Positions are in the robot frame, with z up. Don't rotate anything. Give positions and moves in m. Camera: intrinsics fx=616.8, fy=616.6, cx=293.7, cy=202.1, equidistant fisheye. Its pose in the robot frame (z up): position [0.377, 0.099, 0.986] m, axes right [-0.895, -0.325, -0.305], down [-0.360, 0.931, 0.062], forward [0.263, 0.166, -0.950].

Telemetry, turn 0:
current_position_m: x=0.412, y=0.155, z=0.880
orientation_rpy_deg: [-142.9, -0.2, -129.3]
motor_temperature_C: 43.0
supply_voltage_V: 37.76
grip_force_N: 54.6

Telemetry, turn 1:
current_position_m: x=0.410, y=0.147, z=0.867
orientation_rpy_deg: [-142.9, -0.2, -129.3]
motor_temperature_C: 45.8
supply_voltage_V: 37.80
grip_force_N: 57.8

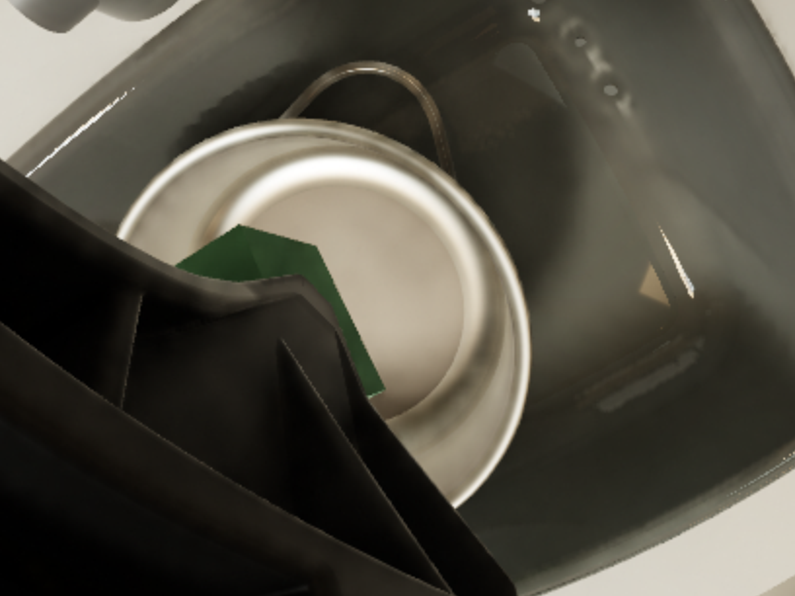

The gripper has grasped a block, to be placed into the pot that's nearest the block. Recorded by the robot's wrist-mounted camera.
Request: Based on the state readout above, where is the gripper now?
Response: x=0.410, y=0.147, z=0.867

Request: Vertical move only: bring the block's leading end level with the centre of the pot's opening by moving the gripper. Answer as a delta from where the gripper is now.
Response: x=0.000, y=0.000, z=-0.009

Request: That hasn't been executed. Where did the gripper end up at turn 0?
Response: x=0.412, y=0.155, z=0.880
